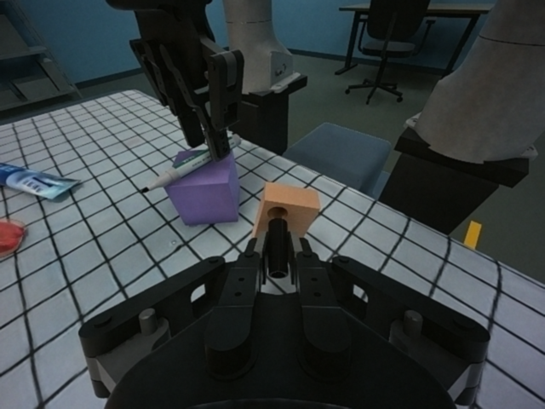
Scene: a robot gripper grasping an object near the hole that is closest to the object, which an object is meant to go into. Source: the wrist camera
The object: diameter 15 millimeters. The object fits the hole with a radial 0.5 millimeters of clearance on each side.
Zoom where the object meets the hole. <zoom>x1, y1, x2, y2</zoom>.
<zoom>220, 200, 330, 310</zoom>
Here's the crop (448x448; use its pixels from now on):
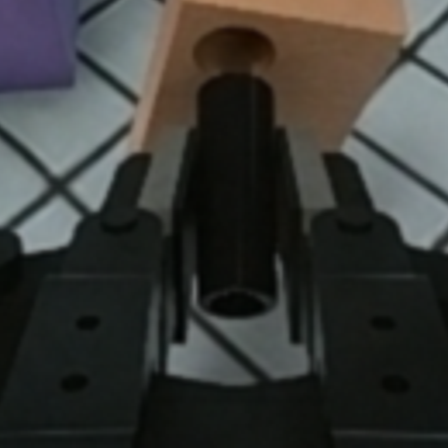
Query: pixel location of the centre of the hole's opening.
[234, 54]
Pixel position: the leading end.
[235, 95]
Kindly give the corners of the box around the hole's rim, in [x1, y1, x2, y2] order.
[192, 26, 275, 80]
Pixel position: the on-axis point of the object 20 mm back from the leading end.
[236, 187]
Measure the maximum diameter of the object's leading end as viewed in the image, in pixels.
78
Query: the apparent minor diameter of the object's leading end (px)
46
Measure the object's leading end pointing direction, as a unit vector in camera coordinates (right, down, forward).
[0.01, -0.75, 0.66]
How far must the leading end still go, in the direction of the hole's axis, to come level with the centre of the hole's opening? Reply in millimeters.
5.2 mm
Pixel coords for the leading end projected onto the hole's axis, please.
[234, 75]
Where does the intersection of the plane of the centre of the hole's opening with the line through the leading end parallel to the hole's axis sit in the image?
[235, 74]
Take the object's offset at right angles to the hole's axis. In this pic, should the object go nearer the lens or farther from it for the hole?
Nearer
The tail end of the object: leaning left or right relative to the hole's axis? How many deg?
0°
